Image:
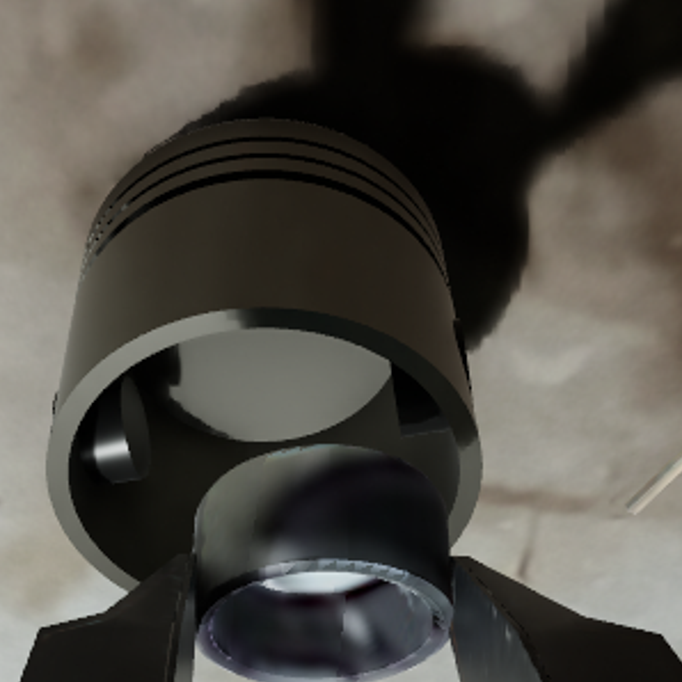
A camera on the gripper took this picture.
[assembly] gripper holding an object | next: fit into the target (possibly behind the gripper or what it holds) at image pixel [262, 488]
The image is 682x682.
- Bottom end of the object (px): (319, 517)
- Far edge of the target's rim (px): (268, 614)
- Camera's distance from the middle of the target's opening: 16.6 cm
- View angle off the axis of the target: 43.6°
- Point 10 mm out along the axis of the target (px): (262, 539)
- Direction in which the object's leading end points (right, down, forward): [0.01, -0.84, 0.54]
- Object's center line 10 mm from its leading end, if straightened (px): (322, 580)
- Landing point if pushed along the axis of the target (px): (313, 402)
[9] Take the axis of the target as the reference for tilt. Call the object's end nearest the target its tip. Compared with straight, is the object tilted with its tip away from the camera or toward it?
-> It's tilted with its tip toward the camera.
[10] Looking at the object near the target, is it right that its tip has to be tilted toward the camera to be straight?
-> No
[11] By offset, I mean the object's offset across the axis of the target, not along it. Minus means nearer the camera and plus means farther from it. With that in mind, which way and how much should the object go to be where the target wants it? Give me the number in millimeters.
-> +15 mm
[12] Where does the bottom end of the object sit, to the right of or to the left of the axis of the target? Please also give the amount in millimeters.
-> Right, 7 mm
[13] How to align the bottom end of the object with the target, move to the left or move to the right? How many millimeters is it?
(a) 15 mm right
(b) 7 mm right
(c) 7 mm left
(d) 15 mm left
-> c
